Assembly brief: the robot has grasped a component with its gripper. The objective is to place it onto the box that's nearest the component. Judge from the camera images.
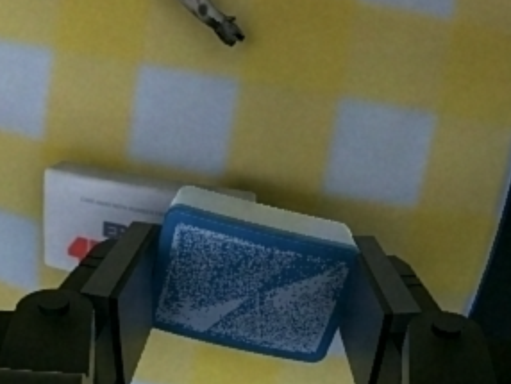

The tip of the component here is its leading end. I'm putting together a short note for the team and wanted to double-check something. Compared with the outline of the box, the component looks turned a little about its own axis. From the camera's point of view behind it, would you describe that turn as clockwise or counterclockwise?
Clockwise

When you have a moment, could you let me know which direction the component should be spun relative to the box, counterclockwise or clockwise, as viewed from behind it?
Counterclockwise

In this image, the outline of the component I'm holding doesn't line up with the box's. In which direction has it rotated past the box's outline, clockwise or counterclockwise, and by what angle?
Clockwise, 7.3°.

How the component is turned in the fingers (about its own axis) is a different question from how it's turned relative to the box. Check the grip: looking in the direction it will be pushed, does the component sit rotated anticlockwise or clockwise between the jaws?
It sits rotated clockwise between the jaws.

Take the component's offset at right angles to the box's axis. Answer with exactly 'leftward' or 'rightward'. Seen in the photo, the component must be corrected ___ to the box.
leftward

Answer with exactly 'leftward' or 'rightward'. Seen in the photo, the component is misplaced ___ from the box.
rightward
